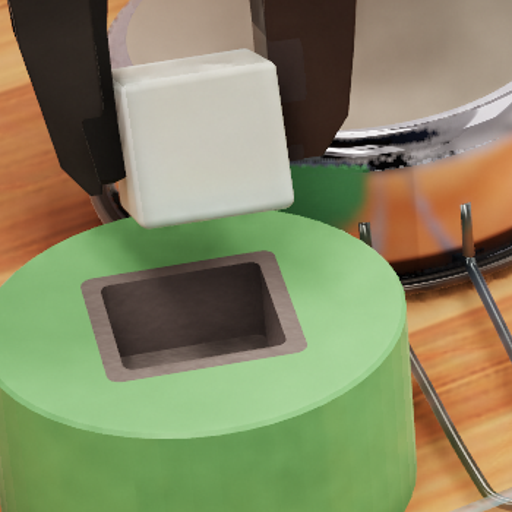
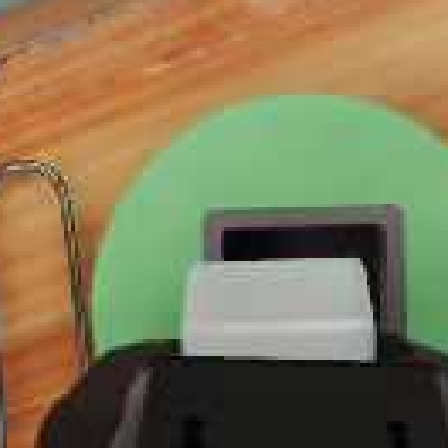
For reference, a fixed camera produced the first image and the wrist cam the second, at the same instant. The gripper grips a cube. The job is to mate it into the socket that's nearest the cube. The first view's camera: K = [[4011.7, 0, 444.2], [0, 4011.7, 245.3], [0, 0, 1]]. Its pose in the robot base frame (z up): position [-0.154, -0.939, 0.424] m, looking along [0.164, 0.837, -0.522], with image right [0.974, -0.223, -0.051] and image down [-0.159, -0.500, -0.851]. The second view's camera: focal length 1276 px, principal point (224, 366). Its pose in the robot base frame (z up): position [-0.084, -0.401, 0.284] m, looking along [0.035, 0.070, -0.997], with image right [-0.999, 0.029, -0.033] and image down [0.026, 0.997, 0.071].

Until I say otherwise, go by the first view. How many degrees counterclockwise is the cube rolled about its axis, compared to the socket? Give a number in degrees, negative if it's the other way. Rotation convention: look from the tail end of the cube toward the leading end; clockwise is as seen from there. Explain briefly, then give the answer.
Across its leading end, its midline runs from (130, 221) to (284, 198)
Matched to the socket, that would run from (130, 220) to (284, 198)
So it's rolled about 1° counterclockwise
So: +1
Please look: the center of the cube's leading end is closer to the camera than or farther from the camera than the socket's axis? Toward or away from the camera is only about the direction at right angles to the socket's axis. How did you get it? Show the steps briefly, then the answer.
Leading end at (207, 209), socket at (192, 314)
Gap along the axis ≈ 16.9 mm
Pushed straight in, it lands at (216, 299)
Its miss has a component of 13.5 px farther from the camera
Scale that way ≈ 3.3 px/mm
Offset = 13.5 / 3.3 = 4.1 mm
So: farther
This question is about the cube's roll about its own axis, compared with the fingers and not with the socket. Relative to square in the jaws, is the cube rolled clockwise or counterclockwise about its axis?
counterclockwise
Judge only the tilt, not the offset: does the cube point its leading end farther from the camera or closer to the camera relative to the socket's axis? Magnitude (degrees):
closer, 22°
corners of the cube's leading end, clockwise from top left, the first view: (120, 210), (271, 187), (297, 208), (140, 232)
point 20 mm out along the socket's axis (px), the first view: (181, 208)
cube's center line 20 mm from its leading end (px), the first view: (191, 85)
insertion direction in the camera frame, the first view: [0.05, 0.85, 0.52]
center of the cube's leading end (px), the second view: (278, 336)
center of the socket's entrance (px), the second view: (304, 308)
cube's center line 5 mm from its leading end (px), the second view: (278, 350)
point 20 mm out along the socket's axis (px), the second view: (309, 311)
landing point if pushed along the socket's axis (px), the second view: (277, 331)
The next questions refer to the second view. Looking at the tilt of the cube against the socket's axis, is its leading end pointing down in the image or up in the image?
up
